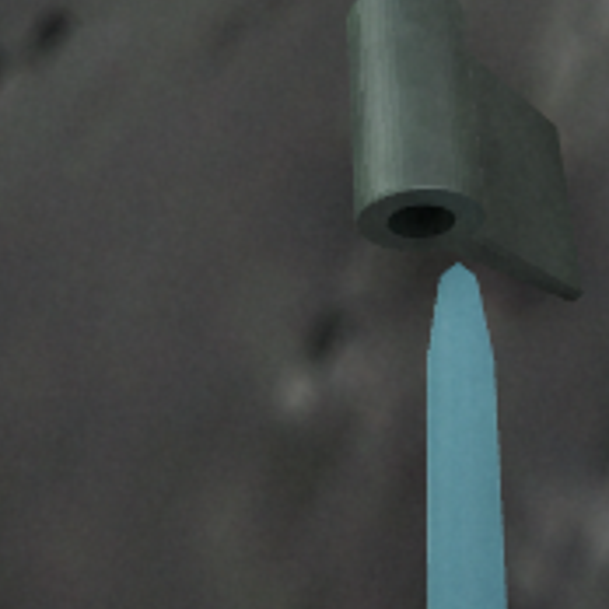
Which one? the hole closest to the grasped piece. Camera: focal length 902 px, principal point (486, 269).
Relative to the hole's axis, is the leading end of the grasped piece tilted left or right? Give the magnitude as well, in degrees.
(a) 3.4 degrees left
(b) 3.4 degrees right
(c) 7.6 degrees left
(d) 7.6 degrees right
b
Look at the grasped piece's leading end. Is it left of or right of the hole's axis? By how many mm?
4.1 mm right
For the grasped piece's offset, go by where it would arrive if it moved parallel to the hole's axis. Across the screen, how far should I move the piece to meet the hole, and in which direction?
4.1 mm to the left
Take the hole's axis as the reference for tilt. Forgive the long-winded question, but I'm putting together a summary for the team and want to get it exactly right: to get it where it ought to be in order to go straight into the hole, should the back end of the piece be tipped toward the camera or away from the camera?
Toward
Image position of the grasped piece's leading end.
(457, 262)
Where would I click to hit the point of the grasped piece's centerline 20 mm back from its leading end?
(461, 419)
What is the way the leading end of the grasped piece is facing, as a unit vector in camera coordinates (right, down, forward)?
[-0.04, -0.93, 0.37]
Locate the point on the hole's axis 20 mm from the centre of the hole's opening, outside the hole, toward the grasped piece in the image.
(432, 372)
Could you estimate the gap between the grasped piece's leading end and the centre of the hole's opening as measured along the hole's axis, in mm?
5.3
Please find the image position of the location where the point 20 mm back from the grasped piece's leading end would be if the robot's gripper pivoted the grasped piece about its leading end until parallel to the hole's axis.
(471, 416)
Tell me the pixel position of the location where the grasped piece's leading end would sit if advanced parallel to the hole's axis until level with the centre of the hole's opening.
(454, 225)
